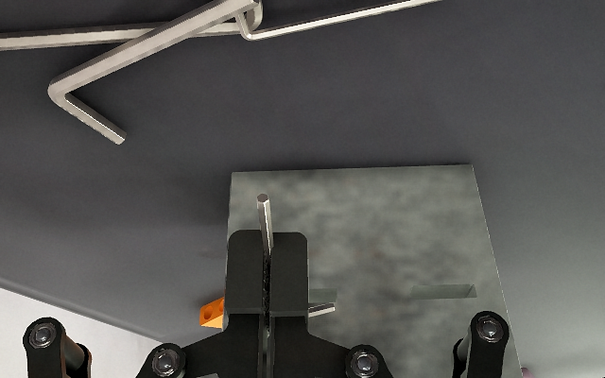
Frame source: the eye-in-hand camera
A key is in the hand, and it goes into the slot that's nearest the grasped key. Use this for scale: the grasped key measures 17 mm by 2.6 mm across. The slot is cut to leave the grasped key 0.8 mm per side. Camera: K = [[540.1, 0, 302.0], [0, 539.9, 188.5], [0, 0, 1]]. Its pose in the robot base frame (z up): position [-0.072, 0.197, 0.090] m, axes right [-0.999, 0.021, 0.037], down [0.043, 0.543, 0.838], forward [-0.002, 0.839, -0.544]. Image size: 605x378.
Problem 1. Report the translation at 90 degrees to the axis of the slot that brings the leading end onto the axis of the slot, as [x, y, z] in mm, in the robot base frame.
[-0.1, 0.0, -6.9]

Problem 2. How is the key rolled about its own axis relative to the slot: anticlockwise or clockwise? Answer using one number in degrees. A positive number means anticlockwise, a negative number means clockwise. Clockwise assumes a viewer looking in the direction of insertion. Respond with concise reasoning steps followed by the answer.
Across its leading end, its midline runs from (275, 323) to (333, 308)
Matched to the slot, that would run from (274, 316) to (334, 314)
So it's rolled about 13° anticlockwise
Answer: +13

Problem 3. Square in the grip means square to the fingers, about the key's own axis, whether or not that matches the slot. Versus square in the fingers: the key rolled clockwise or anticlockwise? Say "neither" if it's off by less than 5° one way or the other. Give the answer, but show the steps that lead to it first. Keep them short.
Across its leading end, its midline runs from (275, 323) to (333, 308)
Square in the fingers, that would run from (274, 316) to (334, 315)
So it's rolled about 14° anticlockwise
Answer: anticlockwise

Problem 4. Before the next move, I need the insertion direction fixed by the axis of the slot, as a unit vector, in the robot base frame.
[0.00, 1.00, 0.00]

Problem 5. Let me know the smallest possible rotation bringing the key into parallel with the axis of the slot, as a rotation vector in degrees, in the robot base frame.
[-5, 0, 1]

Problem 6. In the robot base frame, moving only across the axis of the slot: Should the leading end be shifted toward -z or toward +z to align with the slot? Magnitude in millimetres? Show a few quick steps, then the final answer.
Move to the right ≈ 0.2 mm, along [-1.00, 0.00, -0.01]
Move away from the viewer ≈ 6.9 mm, along [0.01, 0.00, -1.00]
z: 0.2 × -0.01 + 6.9 × -1.0 = -6.9 mm
Answer: -z, 6.9 mm

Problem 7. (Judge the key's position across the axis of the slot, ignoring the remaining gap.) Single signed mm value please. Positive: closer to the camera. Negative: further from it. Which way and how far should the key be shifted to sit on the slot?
-6.9

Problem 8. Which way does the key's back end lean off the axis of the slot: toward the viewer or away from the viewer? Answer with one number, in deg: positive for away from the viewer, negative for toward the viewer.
+5

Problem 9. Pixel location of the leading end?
(304, 315)

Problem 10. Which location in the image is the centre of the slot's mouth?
(304, 296)

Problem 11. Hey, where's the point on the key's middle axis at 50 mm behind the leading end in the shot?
(302, 206)

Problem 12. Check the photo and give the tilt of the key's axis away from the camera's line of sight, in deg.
25°

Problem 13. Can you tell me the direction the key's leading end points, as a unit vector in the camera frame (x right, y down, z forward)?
[0.01, 0.62, 0.79]

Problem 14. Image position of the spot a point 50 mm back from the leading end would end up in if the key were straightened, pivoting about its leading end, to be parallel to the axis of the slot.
(300, 226)

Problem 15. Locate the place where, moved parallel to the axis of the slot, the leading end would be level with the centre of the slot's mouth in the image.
(304, 319)
